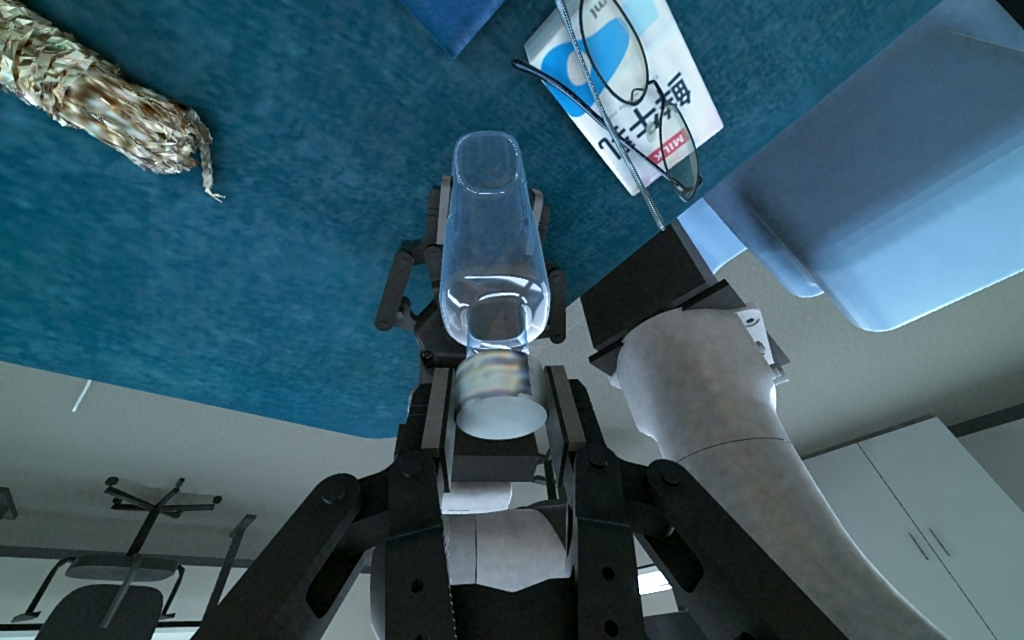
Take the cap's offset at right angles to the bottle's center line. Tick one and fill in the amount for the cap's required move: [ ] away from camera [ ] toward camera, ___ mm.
Away from camera, 2.9 mm
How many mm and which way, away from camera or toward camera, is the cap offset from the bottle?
2.9 mm toward the camera.
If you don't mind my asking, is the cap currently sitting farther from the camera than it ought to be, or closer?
closer
